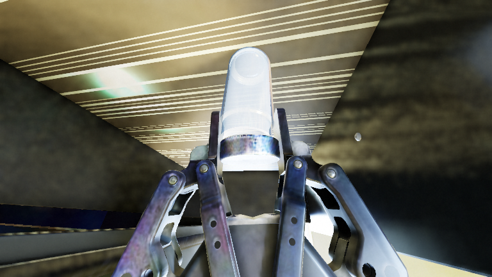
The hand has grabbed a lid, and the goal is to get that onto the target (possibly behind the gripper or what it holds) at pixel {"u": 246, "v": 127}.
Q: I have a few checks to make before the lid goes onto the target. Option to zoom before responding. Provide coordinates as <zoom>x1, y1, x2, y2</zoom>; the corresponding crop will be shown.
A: <zoom>200, 80, 300, 180</zoom>
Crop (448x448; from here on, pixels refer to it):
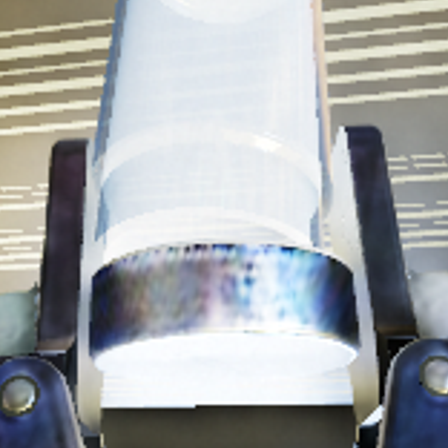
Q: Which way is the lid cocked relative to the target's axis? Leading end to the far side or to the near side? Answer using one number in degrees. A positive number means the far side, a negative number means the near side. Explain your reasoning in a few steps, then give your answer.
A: If it were straight, the lid would be seen about 63° from end-on
It's seen about 73° from end-on
Its rear end leans 73 - 63 = 10° to the far side, so its leading end points to the near side
Final answer: -10
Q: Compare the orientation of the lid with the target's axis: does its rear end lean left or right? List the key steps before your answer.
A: Leading end at [221, 284]
10 mm back along its center line: [223, 341]
If it were straight, that would be at [219, 338]
The difference has a component of 4.1 px right
At about 6.07 px/mm, that's 4.1 / 6.07 = 0.7 mm
Its rear end leans asin(0.7 / 10) = 4° that way, so its leading end points left
Final answer: right
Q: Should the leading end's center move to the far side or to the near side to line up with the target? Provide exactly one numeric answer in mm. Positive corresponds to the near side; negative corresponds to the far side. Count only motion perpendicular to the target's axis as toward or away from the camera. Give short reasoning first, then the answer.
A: Leading end at [221, 284], target at [210, 212]
Gap along the axis ≈ 12.7 mm
Pushed straight on, it lands at [223, 221]
Its miss has a component of 8.4 px to the far side
Scale that way ≈ 3.05 px/mm
Offset = 8.4 / 3.05 = 2.8 mm
Final answer: 2.8
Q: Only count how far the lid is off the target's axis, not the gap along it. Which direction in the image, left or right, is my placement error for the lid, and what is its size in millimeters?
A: Right, 2.5 mm
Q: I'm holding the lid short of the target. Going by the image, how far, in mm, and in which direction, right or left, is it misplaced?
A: 2.5 mm, right
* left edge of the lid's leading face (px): [91, 287]
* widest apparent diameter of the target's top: 239 px
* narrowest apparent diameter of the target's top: 132 px
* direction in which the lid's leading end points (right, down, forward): [-0.03, -0.94, 0.33]
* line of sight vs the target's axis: 57 deg
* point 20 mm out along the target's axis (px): [205, 315]
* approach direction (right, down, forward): [0.04, -0.87, 0.49]
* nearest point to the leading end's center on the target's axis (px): [207, 276]
